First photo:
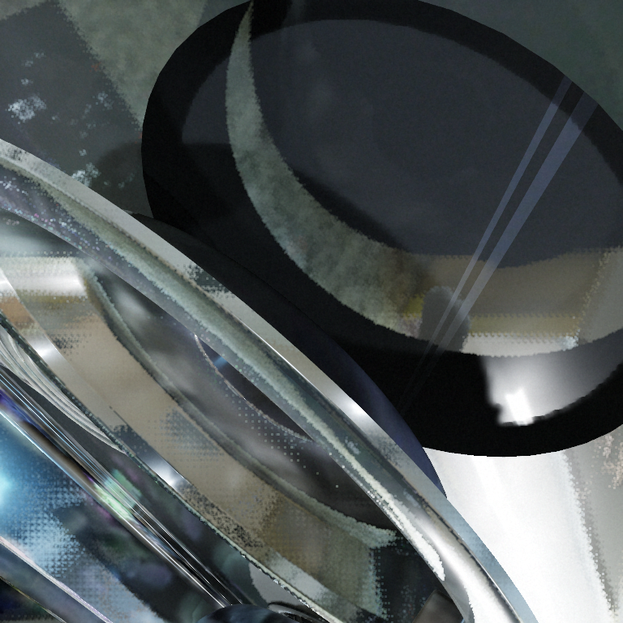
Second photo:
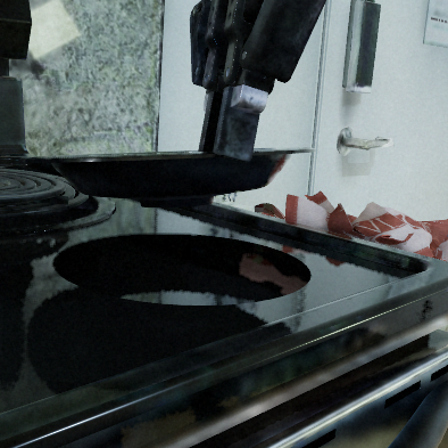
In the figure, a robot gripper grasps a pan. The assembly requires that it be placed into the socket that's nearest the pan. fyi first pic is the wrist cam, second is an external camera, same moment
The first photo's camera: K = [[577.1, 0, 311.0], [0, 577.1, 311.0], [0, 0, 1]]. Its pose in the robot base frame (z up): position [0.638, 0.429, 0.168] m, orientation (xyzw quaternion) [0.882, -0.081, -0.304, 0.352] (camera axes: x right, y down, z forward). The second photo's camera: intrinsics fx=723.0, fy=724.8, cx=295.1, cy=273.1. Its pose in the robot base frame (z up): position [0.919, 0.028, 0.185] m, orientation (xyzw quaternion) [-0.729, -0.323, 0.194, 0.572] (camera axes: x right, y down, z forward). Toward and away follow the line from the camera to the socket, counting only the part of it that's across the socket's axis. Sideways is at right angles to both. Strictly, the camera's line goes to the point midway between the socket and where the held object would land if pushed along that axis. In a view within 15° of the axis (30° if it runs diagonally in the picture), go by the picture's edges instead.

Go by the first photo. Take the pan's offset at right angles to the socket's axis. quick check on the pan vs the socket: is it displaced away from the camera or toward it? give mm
away from the camera, 8 mm
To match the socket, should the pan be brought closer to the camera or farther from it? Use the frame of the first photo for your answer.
Closer
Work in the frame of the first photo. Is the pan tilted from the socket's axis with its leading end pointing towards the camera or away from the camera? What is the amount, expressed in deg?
towards, 6.8 degrees
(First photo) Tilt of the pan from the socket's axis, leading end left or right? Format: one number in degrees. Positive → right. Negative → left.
5.7
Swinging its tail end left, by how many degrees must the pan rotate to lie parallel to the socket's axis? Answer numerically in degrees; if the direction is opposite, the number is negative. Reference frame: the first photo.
-5.7
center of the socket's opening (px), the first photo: [366, 283]
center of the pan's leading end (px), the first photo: [271, 367]
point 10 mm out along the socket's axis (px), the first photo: [352, 304]
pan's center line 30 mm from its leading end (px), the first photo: [201, 448]
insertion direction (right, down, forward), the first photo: [0.48, -0.67, 0.57]
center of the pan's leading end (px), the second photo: [177, 204]
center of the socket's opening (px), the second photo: [185, 264]
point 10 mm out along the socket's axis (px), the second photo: [186, 250]
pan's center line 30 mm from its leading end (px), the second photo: [174, 159]
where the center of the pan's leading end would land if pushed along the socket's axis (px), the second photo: [175, 260]
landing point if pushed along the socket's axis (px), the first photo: [333, 281]
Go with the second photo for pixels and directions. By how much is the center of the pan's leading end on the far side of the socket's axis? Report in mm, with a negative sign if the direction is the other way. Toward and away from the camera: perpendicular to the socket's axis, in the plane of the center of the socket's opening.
10
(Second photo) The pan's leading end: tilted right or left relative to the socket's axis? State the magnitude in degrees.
right, 6.1 degrees
